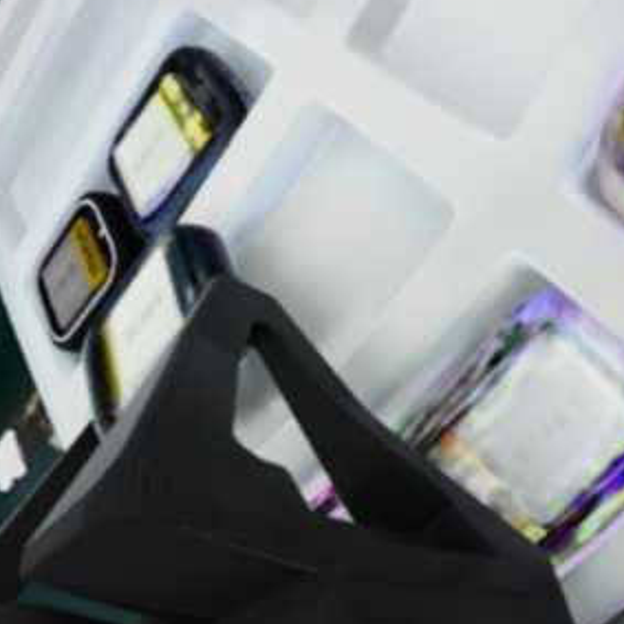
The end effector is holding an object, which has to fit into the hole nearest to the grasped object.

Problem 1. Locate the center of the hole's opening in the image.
(225, 348)

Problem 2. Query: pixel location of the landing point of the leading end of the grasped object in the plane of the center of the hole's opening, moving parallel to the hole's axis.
(197, 346)

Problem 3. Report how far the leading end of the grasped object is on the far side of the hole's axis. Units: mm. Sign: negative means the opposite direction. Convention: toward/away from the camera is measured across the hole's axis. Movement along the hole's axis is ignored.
9.0

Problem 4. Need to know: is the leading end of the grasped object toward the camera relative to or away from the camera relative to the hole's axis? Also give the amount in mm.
9.0 mm away

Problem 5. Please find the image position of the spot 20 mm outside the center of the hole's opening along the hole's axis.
(157, 348)

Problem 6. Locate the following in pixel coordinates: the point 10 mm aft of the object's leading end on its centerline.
(143, 336)

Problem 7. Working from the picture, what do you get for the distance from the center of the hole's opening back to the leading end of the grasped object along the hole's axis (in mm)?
5.5

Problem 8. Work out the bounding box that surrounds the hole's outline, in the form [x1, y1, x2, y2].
[79, 83, 463, 553]

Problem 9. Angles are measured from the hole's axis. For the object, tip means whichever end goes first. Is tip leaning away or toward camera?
toward

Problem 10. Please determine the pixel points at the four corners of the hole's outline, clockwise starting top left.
(310, 83), (463, 213), (144, 553), (79, 415)

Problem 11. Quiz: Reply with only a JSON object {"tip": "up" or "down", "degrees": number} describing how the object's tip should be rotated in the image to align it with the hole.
{"tip": "up", "degrees": 11}
